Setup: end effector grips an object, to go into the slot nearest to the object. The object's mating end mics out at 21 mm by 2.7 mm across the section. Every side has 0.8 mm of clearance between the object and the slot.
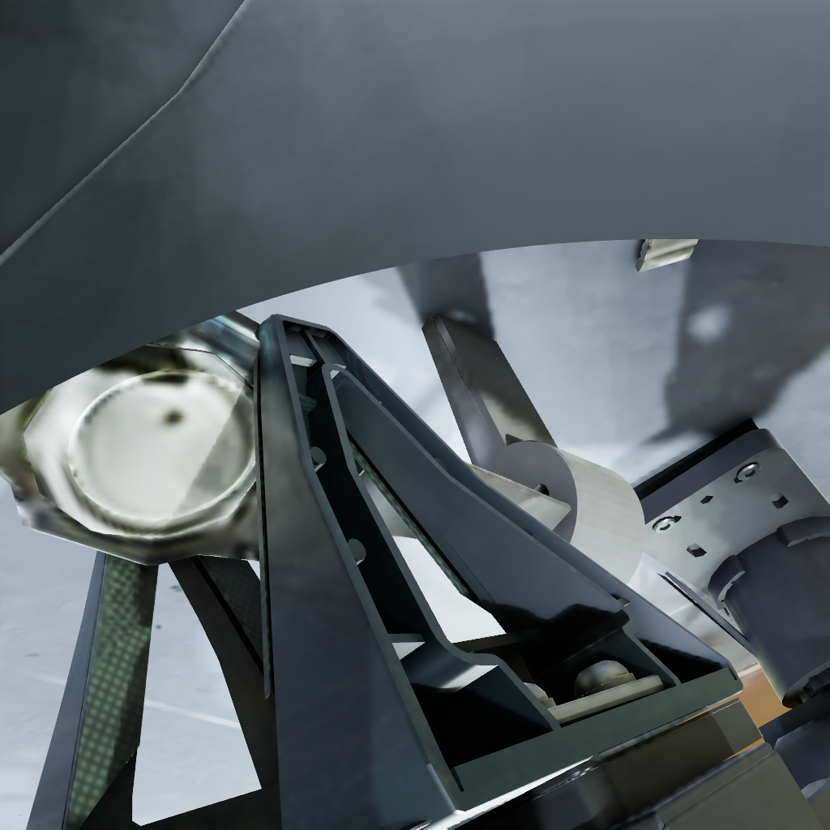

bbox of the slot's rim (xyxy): [481, 480, 550, 549]
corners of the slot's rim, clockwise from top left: (481, 535), (543, 480), (550, 494), (486, 549)
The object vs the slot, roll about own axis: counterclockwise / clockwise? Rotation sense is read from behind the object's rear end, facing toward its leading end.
counterclockwise
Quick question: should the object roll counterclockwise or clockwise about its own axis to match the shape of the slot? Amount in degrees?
clockwise, 12 deg
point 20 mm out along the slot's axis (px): (457, 497)
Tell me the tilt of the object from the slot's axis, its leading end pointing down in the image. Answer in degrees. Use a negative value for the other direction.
1
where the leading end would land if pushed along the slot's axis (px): (544, 538)
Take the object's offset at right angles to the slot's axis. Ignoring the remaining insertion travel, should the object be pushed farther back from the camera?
Yes.
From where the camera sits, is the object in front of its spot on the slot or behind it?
in front
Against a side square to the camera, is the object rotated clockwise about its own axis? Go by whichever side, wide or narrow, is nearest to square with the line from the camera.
yes
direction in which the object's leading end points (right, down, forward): [0.73, 0.30, 0.62]
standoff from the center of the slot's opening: 0.8 mm
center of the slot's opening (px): (514, 515)
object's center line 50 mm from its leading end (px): (380, 485)
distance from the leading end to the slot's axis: 11.6 mm
